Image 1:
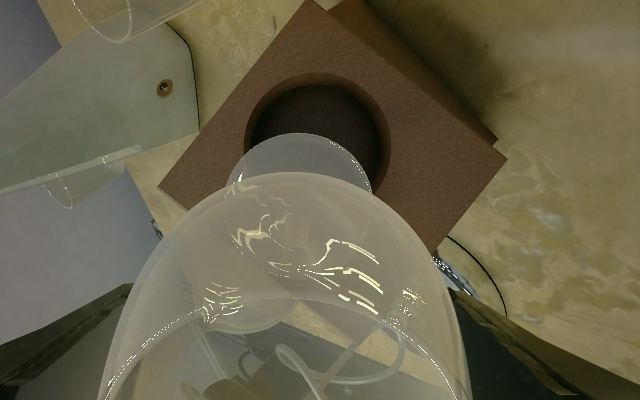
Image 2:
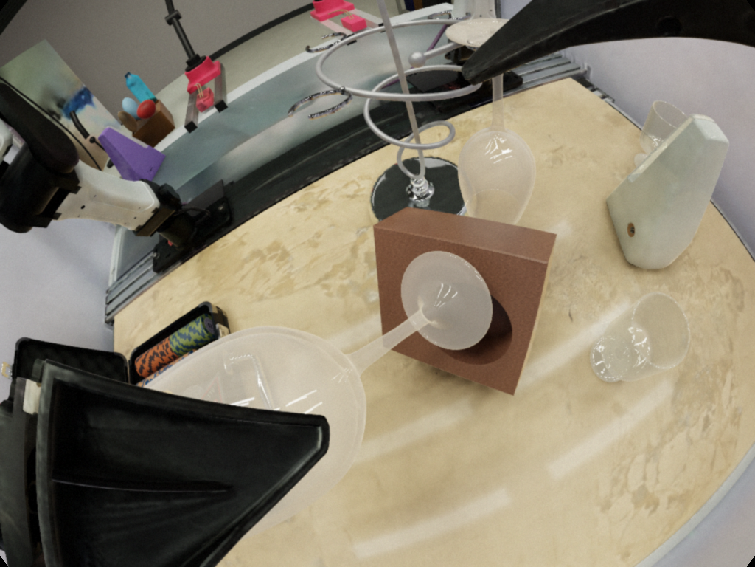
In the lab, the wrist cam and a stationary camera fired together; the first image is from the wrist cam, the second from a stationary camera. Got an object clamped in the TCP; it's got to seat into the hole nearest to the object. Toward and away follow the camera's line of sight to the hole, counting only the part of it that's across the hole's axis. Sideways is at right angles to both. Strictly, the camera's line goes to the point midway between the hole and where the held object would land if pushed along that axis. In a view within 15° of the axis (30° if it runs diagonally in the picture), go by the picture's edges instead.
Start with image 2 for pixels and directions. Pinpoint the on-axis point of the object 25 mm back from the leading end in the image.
(425, 315)
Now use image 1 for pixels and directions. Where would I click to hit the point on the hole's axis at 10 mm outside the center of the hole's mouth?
(318, 145)
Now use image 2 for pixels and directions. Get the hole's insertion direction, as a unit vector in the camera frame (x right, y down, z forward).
[0.57, -0.45, 0.68]
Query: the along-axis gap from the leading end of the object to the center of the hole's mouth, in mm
16
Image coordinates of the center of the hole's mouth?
(465, 326)
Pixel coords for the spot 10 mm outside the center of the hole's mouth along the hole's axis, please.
(460, 333)
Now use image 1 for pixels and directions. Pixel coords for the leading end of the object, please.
(298, 207)
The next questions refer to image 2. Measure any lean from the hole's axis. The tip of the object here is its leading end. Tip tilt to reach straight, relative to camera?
5° toward the camera.
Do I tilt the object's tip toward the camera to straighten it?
Yes.
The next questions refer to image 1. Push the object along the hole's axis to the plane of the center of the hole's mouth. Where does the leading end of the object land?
(298, 205)
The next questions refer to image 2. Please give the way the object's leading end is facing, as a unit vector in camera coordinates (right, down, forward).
[0.65, -0.31, 0.69]
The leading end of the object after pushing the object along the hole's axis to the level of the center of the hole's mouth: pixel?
(454, 290)
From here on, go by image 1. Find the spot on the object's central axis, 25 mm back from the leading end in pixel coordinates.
(298, 219)
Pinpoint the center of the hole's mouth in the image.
(317, 146)
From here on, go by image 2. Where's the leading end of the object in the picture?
(445, 301)
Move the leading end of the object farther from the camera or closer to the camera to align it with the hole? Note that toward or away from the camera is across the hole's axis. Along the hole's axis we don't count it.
farther
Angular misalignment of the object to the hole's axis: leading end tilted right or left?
right
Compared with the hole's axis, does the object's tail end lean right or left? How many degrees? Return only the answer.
9 degrees left
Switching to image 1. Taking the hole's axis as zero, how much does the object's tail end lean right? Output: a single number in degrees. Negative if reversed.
0
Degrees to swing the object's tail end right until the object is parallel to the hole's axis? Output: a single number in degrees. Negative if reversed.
0
